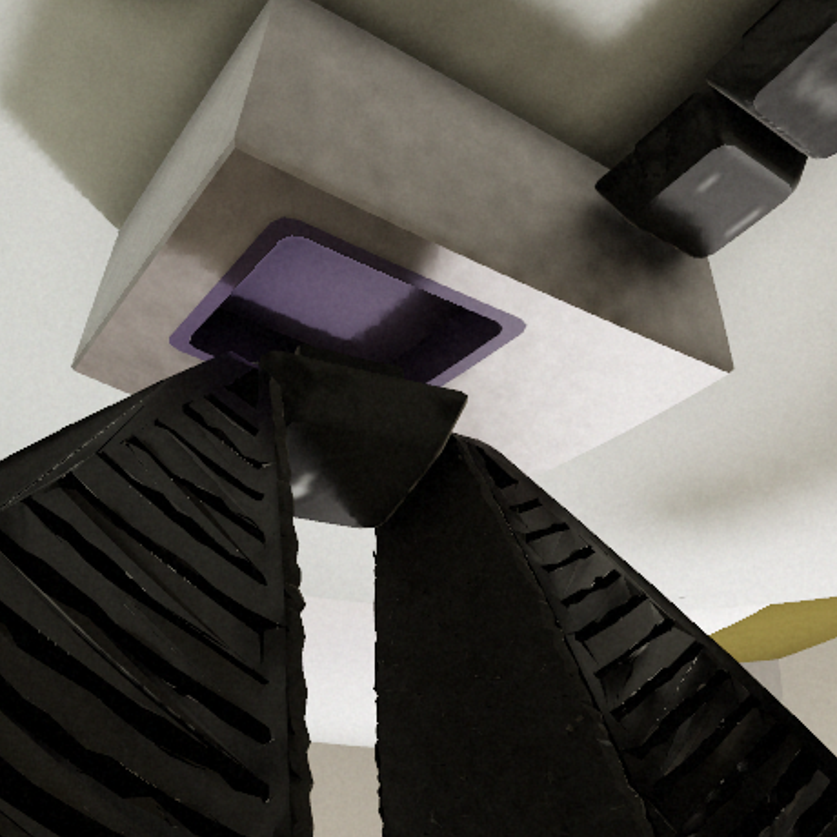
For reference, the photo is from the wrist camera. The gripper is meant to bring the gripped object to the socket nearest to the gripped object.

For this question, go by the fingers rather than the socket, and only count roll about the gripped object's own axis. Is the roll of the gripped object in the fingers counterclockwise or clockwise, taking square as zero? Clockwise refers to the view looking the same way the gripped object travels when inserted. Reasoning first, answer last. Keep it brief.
Across its leading end, its midline runs from (281, 378) to (383, 401)
Square in the fingers, that would run from (285, 372) to (379, 406)
So it's rolled about 10° counterclockwise
So: Counterclockwise
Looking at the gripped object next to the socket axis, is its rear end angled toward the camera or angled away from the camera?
Toward
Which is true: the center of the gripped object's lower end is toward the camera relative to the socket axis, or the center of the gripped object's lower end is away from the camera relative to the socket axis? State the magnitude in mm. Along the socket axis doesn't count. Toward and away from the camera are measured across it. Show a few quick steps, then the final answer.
Leading end at (333, 390), socket at (338, 339)
Gap along the axis ≈ 6.8 mm
Pushed straight in, it lands at (340, 330)
Its miss has a component of 9.1 px toward the camera
Scale that way ≈ 5.44 px/mm
Offset = 9.1 / 5.44 = 1.7 mm
So: 1.7 mm toward
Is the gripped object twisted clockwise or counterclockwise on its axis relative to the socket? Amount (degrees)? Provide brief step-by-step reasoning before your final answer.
Across its leading end, its midline runs from (281, 378) to (383, 401)
Matched to the socket, that would run from (285, 372) to (379, 407)
So it's rolled about 11° counterclockwise
So: 11° counterclockwise
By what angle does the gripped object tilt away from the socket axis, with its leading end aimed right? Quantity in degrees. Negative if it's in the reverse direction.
-6
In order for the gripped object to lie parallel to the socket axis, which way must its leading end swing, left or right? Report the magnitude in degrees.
6° right
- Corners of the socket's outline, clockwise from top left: (289, 230), (509, 326), (374, 416), (183, 343)
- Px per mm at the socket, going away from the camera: 5.3
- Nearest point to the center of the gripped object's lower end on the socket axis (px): (331, 398)
